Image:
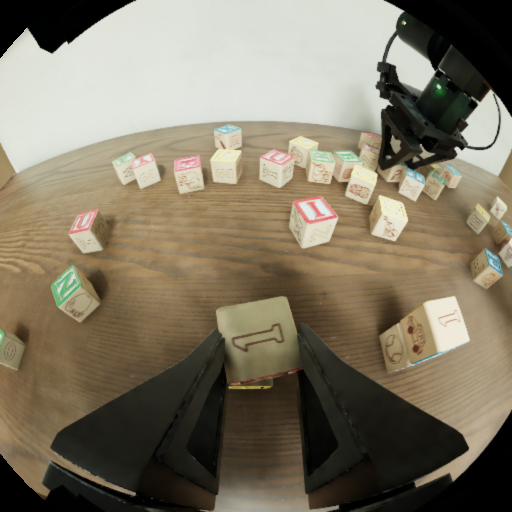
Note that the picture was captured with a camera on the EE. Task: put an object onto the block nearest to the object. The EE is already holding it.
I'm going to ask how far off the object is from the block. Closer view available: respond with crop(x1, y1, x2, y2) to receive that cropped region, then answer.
crop(170, 240, 330, 400)
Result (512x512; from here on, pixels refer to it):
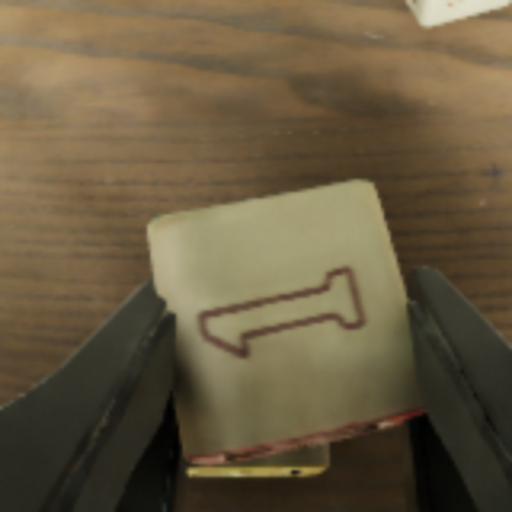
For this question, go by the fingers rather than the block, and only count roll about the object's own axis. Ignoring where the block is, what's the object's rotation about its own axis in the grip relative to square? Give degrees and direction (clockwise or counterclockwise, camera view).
12° counterclockwise
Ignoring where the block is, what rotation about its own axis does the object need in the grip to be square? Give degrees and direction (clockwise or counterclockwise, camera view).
12° clockwise
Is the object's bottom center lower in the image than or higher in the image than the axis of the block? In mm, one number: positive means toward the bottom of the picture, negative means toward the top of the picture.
-2.5
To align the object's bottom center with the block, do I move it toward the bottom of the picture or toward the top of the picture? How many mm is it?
2.5 mm down
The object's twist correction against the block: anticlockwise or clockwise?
The twist correction is clockwise.
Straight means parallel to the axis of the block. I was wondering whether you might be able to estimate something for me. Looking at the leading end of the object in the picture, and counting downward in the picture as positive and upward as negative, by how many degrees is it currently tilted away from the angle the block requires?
-2°
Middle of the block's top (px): [235, 380]
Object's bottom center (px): [280, 355]
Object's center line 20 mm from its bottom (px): [284, 329]
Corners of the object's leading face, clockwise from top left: [173, 282], [347, 249], [393, 426], [206, 466]
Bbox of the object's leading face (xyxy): [173, 249, 393, 466]
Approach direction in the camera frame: [-0.01, 0.60, 0.80]
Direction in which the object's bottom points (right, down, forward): [-0.02, 0.57, 0.82]
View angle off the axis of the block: 10°
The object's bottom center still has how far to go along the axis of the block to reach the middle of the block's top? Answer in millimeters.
Hard to tell when looking along the axis: probably 2 to 15 mm. A side view would help.
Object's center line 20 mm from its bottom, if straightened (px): [283, 324]
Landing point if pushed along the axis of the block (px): [279, 365]
